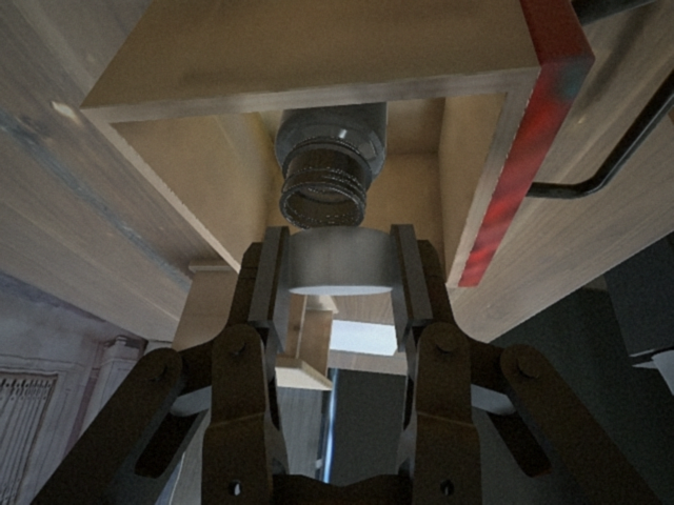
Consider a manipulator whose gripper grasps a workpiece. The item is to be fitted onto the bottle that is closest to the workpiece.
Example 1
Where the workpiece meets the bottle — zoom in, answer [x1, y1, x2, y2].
[210, 100, 470, 360]
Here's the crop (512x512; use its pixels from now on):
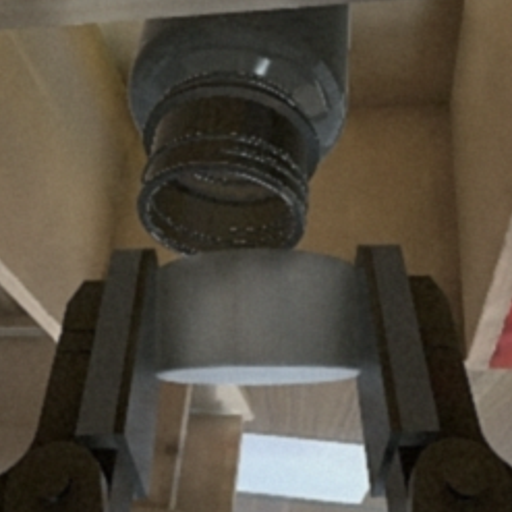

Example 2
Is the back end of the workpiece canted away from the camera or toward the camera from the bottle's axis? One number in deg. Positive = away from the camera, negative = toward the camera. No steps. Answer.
16

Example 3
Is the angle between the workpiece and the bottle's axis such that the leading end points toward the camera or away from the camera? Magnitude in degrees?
toward, 16 degrees

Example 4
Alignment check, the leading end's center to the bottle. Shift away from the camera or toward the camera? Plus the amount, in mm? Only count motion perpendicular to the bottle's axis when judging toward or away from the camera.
away, 0.7 mm

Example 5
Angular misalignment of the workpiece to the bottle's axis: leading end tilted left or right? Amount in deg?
left, 7 degrees

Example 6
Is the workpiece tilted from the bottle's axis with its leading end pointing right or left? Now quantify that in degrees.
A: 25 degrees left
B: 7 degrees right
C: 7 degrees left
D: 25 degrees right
C

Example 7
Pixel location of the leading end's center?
(256, 275)

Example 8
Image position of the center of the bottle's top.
(220, 223)

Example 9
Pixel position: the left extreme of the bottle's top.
(135, 213)

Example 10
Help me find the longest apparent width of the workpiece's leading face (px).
202 px

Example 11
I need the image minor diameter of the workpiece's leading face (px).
49 px

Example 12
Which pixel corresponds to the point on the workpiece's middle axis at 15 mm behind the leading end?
(257, 357)

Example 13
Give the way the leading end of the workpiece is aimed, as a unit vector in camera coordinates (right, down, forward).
[-0.01, -0.98, 0.20]

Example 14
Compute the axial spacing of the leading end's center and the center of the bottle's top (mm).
10.9 mm

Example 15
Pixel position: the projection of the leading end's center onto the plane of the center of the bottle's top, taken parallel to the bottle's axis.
(261, 226)

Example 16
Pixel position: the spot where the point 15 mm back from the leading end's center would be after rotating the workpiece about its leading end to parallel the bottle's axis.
(248, 350)
